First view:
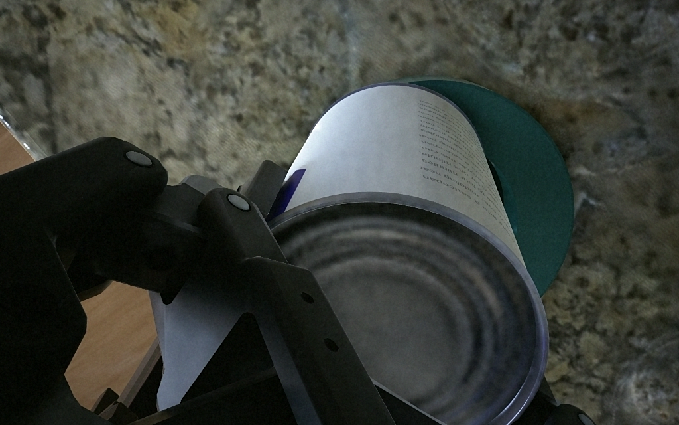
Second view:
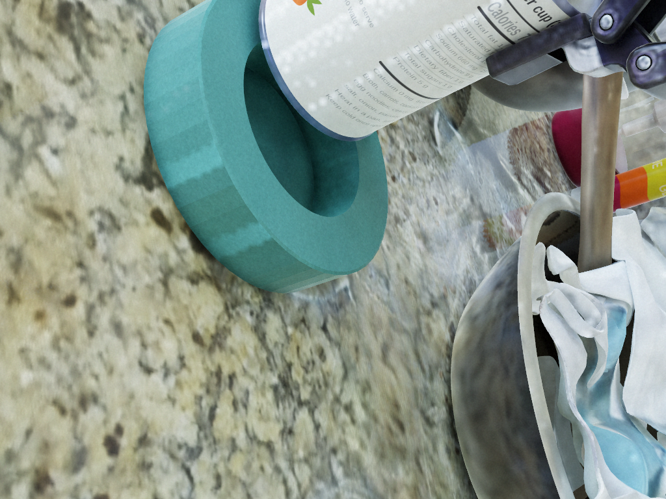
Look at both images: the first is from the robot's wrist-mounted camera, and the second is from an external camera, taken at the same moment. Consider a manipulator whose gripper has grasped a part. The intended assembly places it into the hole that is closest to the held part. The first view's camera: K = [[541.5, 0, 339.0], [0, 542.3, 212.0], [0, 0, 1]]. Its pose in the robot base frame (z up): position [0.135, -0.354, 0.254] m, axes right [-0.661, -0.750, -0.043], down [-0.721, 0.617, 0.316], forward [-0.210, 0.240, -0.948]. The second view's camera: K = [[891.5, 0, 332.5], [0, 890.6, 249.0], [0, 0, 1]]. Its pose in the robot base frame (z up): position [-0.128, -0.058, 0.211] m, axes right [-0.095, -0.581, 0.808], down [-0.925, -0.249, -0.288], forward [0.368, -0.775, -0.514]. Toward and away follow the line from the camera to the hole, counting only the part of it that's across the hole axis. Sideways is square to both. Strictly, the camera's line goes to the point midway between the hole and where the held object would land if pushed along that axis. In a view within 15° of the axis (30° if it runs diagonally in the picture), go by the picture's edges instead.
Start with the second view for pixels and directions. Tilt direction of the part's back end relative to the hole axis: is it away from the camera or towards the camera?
Towards

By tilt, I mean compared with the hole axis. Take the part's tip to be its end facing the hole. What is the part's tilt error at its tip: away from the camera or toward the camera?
The tip is off by 7° away from the camera.

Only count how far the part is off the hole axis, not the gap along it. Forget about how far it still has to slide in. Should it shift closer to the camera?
Yes

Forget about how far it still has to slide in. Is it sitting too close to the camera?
No

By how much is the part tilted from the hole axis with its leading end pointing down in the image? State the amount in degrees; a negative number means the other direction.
3

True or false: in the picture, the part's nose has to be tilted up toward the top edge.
True

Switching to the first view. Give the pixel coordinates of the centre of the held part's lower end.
(391, 174)

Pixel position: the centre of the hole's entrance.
(428, 226)

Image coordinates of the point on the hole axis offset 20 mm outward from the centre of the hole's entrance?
(434, 243)

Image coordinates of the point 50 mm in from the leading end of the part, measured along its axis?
(386, 228)

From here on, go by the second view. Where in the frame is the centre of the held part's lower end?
(324, 58)

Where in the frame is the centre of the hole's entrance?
(305, 127)

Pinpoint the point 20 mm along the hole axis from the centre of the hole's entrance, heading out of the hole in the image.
(345, 109)

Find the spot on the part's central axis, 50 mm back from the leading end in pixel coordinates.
(417, 3)

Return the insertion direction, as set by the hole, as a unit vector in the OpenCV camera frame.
[-0.81, 0.29, 0.51]

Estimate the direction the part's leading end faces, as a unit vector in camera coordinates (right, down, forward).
[-0.73, 0.29, 0.62]

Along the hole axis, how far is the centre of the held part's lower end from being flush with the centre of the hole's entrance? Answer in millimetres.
9.8 mm

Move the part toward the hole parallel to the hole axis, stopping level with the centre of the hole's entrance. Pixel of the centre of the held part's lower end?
(305, 67)

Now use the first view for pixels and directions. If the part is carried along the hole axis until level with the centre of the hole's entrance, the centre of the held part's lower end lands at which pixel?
(390, 168)

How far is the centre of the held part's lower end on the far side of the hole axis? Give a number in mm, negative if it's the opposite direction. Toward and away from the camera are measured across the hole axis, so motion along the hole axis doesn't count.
-30.0

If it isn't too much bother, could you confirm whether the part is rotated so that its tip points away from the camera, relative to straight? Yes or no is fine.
No

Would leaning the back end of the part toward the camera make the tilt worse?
No

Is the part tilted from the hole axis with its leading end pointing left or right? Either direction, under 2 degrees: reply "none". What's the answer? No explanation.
Right

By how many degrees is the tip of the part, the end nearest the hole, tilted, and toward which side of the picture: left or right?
6° to the right
